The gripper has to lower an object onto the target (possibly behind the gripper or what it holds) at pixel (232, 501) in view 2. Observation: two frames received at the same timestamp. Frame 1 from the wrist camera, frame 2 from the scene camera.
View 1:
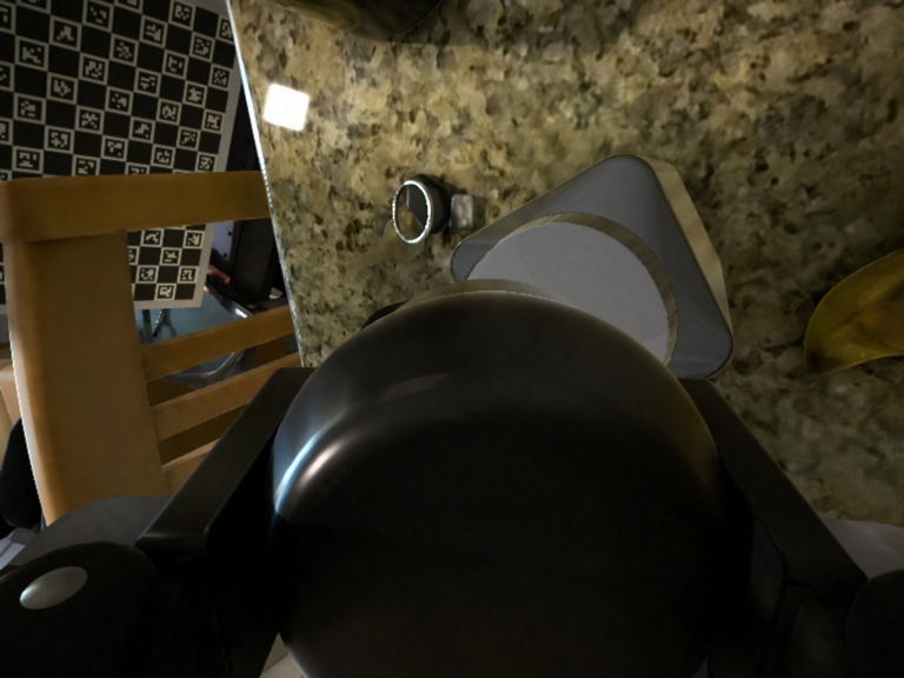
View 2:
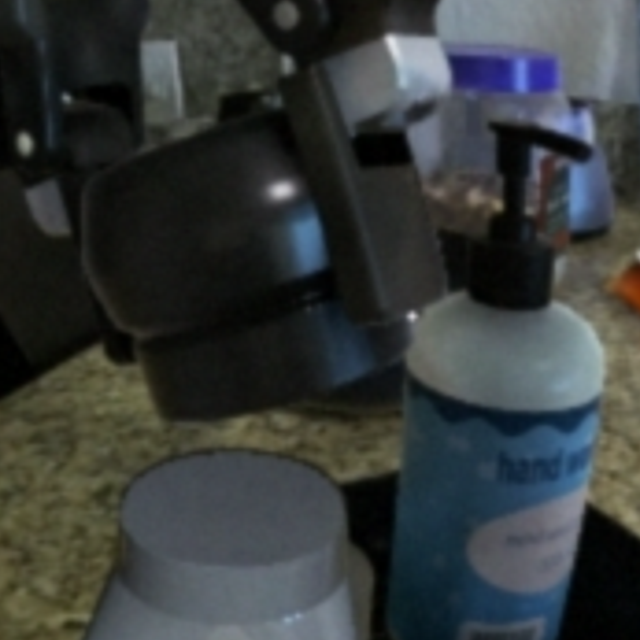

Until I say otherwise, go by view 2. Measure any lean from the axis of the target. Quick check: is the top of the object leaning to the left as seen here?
Yes.
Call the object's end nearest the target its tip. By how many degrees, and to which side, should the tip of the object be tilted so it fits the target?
17° to the left
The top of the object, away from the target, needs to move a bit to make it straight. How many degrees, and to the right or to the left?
17° to the right
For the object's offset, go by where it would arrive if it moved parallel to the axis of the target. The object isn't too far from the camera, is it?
Yes, it is.
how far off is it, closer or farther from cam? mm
farther, 5 mm
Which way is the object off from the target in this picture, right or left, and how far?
Right, 10 mm
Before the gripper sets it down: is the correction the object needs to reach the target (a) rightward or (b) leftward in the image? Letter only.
b
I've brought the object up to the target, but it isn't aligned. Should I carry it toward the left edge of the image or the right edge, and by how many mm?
The left edge, 10 mm
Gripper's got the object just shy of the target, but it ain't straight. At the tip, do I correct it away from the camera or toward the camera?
Away
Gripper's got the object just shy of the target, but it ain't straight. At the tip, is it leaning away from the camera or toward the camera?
Toward
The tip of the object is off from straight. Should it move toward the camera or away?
away
